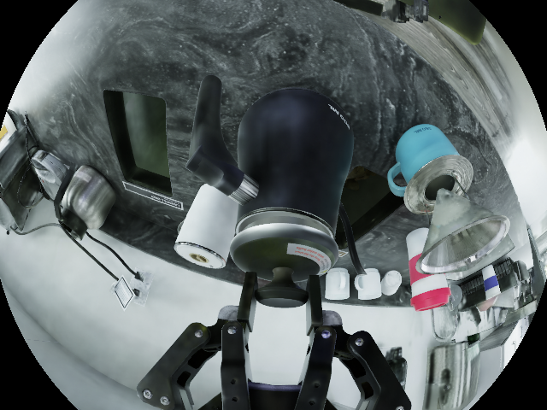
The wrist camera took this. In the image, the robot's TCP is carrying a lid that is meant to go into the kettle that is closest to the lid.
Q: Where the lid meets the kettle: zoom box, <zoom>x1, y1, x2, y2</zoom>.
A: <zoom>190, 170, 370, 350</zoom>
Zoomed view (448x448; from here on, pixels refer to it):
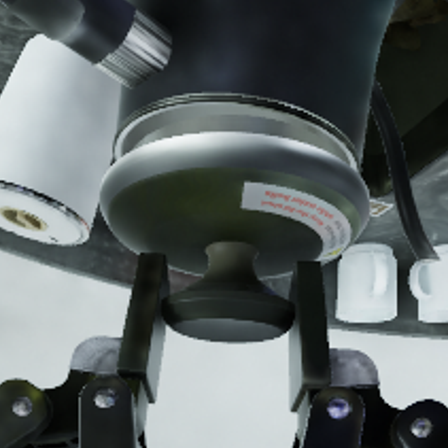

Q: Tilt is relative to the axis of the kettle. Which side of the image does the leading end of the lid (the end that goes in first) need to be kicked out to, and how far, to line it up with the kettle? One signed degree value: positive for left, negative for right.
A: -3.9°

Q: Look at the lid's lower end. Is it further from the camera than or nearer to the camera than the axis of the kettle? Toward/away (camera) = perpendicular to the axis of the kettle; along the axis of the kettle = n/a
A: nearer

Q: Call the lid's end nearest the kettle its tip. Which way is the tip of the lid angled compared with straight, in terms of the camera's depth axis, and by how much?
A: Away from the camera, 3.0°

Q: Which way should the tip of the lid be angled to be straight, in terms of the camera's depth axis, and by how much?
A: Toward the camera, 3.0°

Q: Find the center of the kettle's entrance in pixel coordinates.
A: (234, 176)

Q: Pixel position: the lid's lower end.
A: (235, 182)

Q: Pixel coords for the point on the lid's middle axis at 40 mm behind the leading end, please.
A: (229, 305)

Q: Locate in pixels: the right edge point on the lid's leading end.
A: (343, 188)

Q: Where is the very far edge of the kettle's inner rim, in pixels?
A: (228, 222)

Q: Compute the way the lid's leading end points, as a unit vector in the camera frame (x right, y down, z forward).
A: [0.07, -0.74, 0.67]

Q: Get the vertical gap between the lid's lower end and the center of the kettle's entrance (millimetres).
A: 4.1 mm

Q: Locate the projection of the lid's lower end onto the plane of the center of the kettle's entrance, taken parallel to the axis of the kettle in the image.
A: (237, 171)
